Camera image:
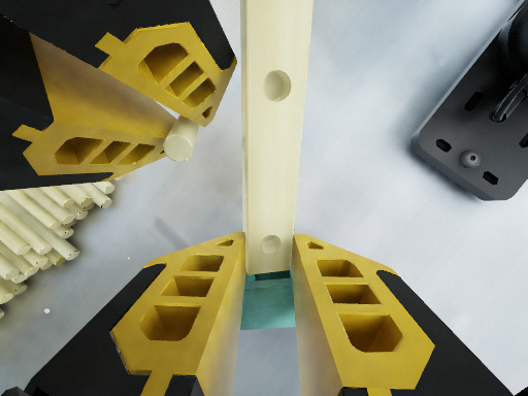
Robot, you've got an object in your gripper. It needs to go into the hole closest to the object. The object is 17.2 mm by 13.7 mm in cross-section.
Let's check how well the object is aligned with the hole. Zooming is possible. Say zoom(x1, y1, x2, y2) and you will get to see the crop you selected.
zoom(90, 60, 390, 360)
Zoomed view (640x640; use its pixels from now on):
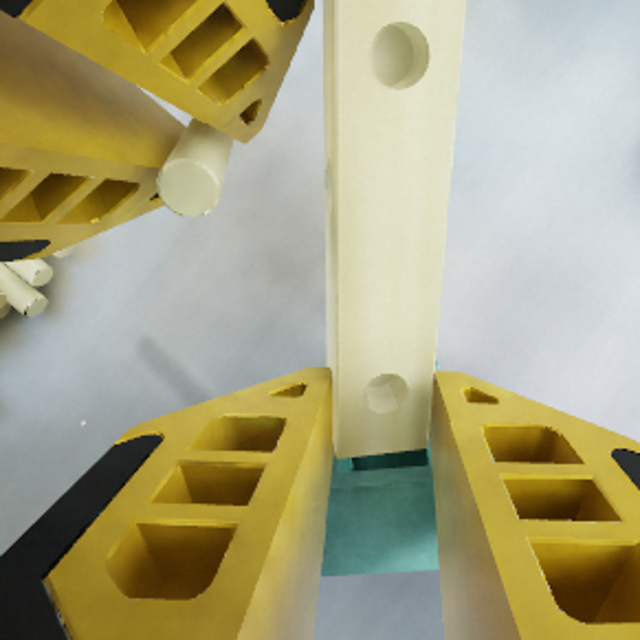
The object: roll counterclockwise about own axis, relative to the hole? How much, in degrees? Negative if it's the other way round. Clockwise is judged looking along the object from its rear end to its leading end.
13
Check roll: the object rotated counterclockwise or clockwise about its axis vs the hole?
counterclockwise
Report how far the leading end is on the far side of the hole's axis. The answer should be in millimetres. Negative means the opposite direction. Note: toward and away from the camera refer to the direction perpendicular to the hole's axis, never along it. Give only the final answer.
-8.7
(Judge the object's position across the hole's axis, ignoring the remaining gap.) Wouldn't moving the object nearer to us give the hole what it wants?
No
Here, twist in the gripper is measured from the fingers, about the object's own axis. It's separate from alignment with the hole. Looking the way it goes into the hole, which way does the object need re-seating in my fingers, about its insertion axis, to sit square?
Clockwise
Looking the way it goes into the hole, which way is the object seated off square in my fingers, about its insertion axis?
Counterclockwise
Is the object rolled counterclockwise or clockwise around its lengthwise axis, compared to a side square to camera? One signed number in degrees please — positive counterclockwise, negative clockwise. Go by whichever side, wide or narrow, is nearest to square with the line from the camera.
13
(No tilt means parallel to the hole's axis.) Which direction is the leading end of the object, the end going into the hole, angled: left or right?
left
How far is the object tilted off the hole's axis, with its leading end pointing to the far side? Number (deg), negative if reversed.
-1
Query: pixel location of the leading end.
(375, 431)
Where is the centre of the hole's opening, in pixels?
(382, 442)
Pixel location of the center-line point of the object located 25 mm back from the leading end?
(379, 316)
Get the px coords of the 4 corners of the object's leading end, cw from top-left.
(327, 414), (409, 405), (428, 449), (336, 460)
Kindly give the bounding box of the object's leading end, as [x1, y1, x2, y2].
[327, 405, 428, 460]
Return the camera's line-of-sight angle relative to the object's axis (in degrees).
51
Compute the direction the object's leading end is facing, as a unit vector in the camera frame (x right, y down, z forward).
[-0.02, 0.91, 0.41]
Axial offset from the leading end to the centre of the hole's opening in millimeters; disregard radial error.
10.9 mm
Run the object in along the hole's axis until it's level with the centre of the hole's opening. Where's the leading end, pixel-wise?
(382, 472)
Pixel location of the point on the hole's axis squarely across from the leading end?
(376, 402)
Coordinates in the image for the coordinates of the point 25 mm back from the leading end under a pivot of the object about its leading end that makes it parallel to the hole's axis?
(357, 319)
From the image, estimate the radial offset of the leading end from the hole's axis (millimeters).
8.8
